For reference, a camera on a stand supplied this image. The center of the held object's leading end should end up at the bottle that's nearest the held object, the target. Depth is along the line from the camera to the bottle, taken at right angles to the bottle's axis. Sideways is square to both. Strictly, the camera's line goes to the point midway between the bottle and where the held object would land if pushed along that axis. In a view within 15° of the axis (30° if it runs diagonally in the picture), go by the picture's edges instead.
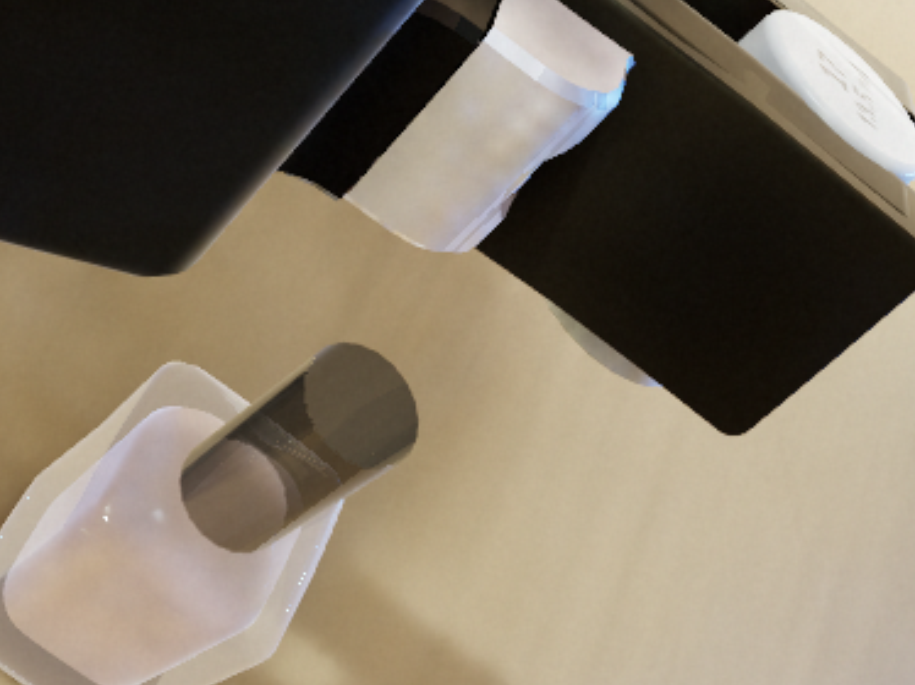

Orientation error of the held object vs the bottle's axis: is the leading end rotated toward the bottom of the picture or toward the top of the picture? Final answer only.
down
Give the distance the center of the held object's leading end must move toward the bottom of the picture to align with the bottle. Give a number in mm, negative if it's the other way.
-4.8
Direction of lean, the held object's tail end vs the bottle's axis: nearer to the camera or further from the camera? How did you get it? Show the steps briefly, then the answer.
Leading end at [605, 306]
20 mm back along its center line: [778, 151]
If it were straight, that would be at [778, 193]
The difference has a component of 31.3 px further from the camera
At about 7.14 px/mm, that's 31.3 / 7.14 = 4.4 mm
Its tail end leans asin(4.4 / 20) = 13° that way, so its leading end points nearer to the camera
Final answer: further
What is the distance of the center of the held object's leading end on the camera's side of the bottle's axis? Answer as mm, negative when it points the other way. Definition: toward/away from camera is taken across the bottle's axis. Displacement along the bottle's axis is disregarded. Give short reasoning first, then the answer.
Leading end at [605, 306], bottle at [362, 404]
Gap along the axis ≈ 26.7 mm
Pushed straight on, it lands at [424, 423]
Its miss has a component of 41.3 px further from the camera
Scale that way ≈ 7.65 px/mm
Offset = 41.3 / 7.65 = 5.4 mm
Final answer: -5.4
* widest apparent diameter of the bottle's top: 139 px
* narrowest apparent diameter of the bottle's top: 102 px
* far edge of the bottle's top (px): [404, 376]
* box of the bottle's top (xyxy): [303, 342, 419, 469]
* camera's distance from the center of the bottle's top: 15.5 cm
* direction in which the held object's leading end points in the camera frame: [-0.58, 0.58, 0.57]
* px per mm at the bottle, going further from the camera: 7.8
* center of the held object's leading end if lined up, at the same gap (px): [538, 281]
